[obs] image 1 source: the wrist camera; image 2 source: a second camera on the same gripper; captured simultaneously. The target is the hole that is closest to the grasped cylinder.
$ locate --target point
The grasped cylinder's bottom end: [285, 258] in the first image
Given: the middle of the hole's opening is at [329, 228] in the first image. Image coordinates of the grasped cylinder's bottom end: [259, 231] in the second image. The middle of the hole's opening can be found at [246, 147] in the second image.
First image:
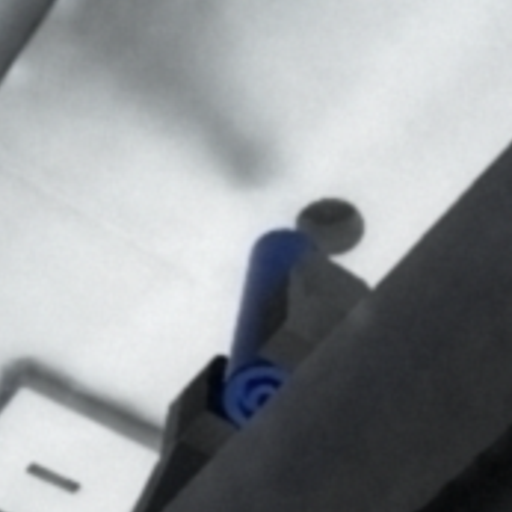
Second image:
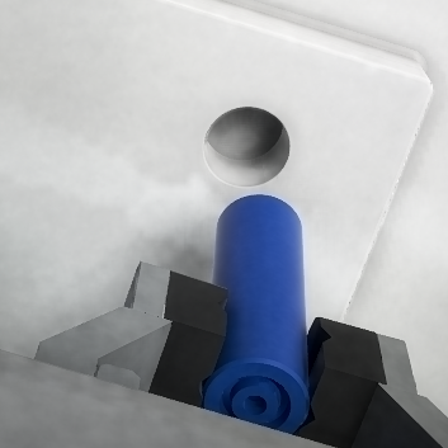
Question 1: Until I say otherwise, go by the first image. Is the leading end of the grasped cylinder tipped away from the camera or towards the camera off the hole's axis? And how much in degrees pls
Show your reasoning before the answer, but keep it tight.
Leading end at [285, 258]
30 mm back along its center line: [274, 337]
If it were straight, that would be at [282, 349]
The difference has a component of 11.7 px towards the camera
At about 3.87 px/mm, that's 11.7 / 3.87 = 3.0 mm
Its tail end leans asin(3.0 / 30) = 6° that way, so its leading end points away from the camera
Answer: Away, 6°

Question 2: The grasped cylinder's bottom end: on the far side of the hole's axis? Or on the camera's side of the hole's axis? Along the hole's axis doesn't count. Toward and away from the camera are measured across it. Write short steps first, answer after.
The first image: leading end at [285, 258], hole at [329, 228]
The second image: leading end at [259, 231], hole at [246, 147]
Let g be the gap along the axis, d the offset away from the first image's camera, and s the offset to the right in the first image
s ≈ -10.4 mm
In the first image it looks 6.5 mm out along the axis: 0.57 g + 0.82 d + 0.03 s = 6.5
In the second image it looks 0.0 mm across the axis (right is positive): 0.98 d - 0.2 s = 0.0
Solving: g = 15.0 mm, d = -2.1 mm
Answer: Camera's side

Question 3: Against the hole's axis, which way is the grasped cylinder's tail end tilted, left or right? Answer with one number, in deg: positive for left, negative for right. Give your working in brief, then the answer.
Leading end at [285, 258]
30 mm back along its center line: [274, 337]
If it were straight, that would be at [282, 349]
The difference has a component of 7.2 px left
At about 5.08 px/mm, that's 7.2 / 5.08 = 1.4 mm
Its tail end leans asin(1.4 / 30) = 3° that way, so its leading end points right
Answer: 3

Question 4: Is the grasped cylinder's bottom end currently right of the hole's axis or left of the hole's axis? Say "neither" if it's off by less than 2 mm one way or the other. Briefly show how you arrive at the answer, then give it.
Leading end at [285, 258], hole at [329, 228]
Gap along the axis ≈ 15.2 mm
Pushed straight in, it lands at [286, 221]
Its miss has a component of 43.2 px left
Scale that way ≈ 4.15 px/mm
Offset = 43.2 / 4.15 = 10.4 mm
Answer: Left
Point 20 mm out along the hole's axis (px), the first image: [331, 278]
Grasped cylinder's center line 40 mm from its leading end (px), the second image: [255, 365]
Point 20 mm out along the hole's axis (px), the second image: [253, 190]
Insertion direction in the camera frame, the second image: [-0.05, -0.28, 0.96]
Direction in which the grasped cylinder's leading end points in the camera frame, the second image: [0.03, -0.36, 0.93]
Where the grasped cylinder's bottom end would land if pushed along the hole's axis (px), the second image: [254, 196]

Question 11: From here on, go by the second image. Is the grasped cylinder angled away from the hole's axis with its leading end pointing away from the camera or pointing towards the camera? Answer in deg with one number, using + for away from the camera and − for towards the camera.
-4

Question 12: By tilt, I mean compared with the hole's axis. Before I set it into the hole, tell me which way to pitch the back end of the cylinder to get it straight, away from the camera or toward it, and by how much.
Toward the camera by 4°
